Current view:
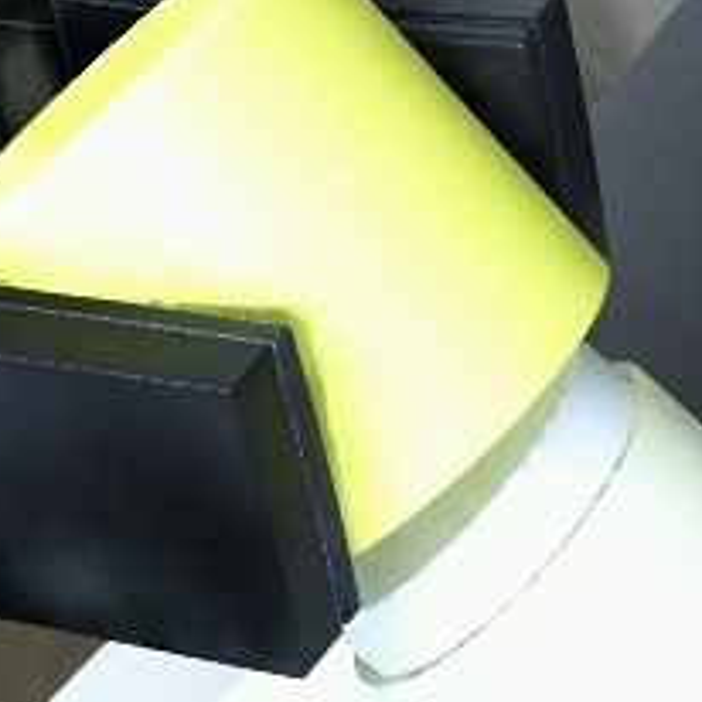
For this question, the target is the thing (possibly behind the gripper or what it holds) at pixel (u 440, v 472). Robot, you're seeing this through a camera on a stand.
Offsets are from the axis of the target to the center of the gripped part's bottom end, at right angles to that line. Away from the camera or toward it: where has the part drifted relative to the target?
Toward it
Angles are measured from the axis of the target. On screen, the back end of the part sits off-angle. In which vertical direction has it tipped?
Up
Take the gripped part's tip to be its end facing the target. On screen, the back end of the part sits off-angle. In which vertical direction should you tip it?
Down
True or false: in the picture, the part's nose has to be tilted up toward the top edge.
True
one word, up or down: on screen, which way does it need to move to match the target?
down
